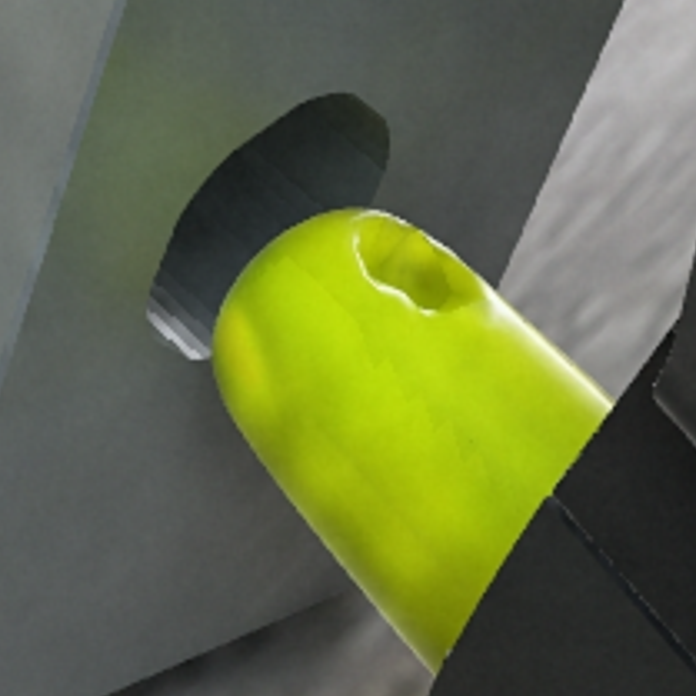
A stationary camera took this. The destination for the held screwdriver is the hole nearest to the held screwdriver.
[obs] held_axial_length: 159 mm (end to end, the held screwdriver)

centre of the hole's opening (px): (270, 228)
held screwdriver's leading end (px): (273, 266)
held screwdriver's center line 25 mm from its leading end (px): (465, 469)
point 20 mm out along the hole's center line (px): (434, 372)
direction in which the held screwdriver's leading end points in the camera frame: [-0.62, -0.69, 0.38]
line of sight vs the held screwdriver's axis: 66°
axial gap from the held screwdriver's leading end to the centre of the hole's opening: 0.6 mm
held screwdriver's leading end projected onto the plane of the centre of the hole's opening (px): (269, 262)
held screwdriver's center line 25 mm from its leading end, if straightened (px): (477, 446)
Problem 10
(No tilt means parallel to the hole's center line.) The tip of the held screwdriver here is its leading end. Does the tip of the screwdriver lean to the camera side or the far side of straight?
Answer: It leans to the camera side, by 4°.
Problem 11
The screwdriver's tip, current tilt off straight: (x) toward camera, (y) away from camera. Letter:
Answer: x
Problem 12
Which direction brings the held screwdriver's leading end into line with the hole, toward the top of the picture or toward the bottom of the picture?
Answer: up
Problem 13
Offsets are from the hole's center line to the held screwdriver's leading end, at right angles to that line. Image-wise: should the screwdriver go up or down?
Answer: Up
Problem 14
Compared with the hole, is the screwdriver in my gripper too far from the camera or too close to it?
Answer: It's too far from the camera.
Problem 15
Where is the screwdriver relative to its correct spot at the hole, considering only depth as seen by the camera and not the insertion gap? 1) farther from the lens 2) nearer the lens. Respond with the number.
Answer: 1
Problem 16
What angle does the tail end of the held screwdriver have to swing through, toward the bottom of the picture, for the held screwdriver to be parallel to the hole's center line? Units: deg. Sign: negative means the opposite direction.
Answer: -5
